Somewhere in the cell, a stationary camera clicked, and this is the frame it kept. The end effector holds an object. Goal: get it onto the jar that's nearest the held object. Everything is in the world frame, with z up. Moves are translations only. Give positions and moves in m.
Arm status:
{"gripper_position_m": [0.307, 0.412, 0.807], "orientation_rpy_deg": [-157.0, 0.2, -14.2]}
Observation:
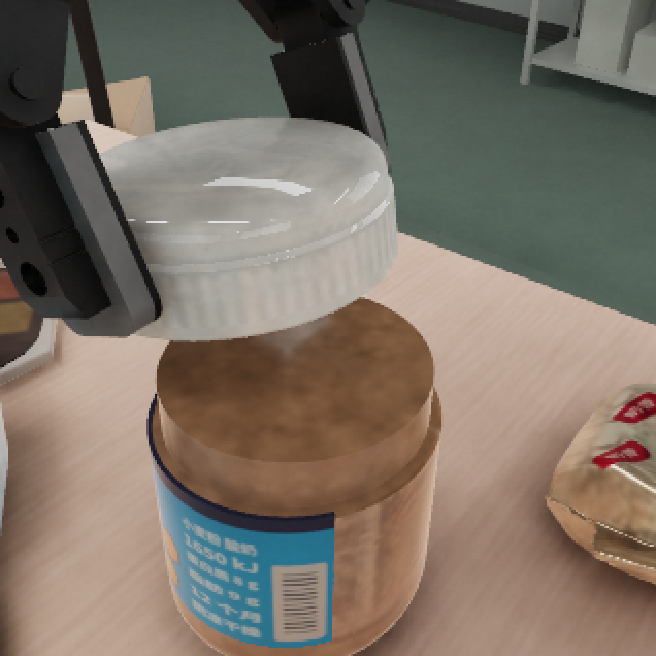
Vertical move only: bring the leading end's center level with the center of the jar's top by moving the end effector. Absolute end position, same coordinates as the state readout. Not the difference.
[0.307, 0.412, 0.788]
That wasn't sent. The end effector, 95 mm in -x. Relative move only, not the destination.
[-0.095, 0.000, 0.000]
